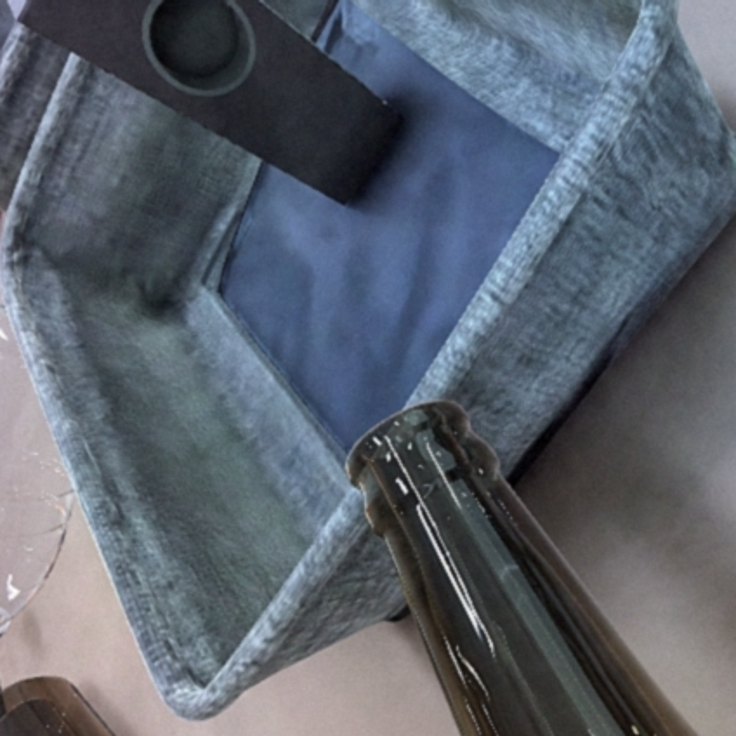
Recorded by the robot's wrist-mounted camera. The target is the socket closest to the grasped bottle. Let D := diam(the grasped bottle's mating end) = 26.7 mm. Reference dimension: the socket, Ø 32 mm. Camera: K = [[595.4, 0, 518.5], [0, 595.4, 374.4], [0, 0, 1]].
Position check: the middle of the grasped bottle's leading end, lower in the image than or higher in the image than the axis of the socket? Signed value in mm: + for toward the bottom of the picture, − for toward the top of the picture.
8
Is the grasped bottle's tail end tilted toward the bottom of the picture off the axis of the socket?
Yes
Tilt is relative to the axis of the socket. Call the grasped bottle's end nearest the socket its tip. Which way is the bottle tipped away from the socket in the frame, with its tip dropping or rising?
rising
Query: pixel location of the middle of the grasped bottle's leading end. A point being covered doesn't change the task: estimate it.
(403, 434)
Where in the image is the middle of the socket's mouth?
(202, 43)
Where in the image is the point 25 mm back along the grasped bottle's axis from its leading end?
(465, 545)
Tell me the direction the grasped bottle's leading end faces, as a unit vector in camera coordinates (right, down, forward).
[-0.52, -0.78, 0.33]
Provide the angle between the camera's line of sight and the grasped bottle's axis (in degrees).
70
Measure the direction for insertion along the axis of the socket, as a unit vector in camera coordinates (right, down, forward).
[-0.57, -0.64, 0.50]
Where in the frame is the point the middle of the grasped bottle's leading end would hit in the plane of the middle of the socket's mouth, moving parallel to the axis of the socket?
(160, 79)
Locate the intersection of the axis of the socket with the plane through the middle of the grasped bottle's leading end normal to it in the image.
(476, 369)
